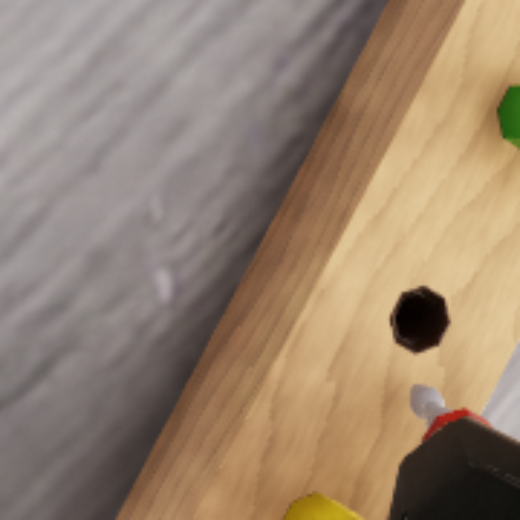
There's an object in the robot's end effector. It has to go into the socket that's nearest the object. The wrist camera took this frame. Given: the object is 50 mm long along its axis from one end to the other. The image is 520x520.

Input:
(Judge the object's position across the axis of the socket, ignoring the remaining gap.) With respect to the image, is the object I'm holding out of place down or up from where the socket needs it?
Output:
down
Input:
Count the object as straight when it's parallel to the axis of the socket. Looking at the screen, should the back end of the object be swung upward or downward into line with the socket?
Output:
upward
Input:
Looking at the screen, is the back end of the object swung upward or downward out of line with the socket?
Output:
downward
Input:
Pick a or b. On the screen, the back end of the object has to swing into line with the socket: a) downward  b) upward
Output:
b
